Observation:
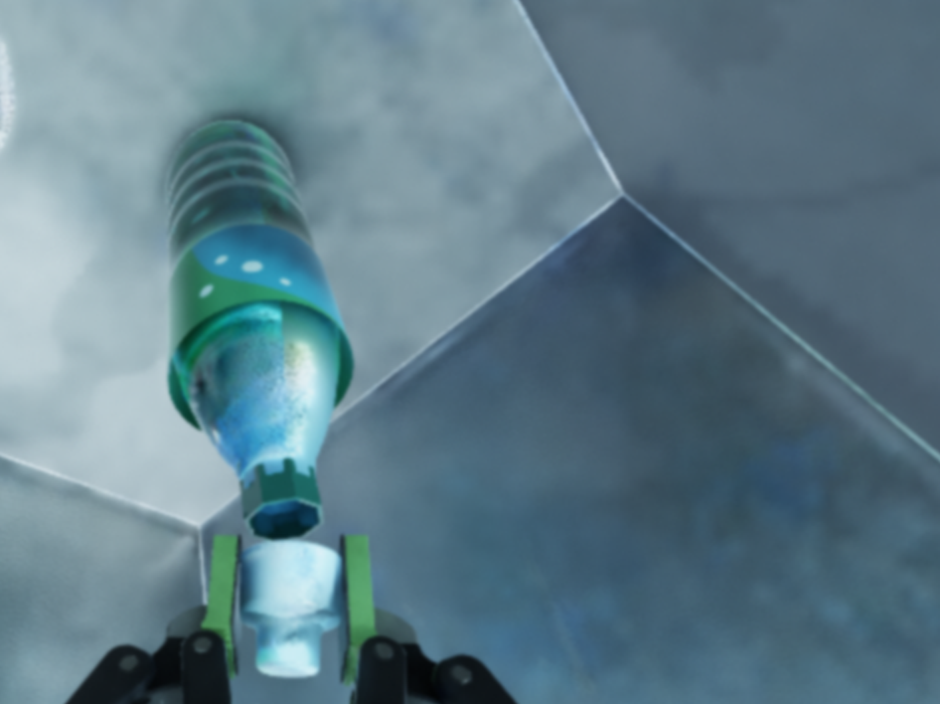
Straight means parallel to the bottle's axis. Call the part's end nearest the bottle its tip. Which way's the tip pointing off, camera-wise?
Toward the camera.

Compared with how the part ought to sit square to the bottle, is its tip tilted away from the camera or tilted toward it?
Toward it

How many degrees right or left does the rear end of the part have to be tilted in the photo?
10° right.

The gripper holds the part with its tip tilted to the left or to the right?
The tip is tilted to the right.

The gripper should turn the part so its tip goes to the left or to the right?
So the tip goes to the left.
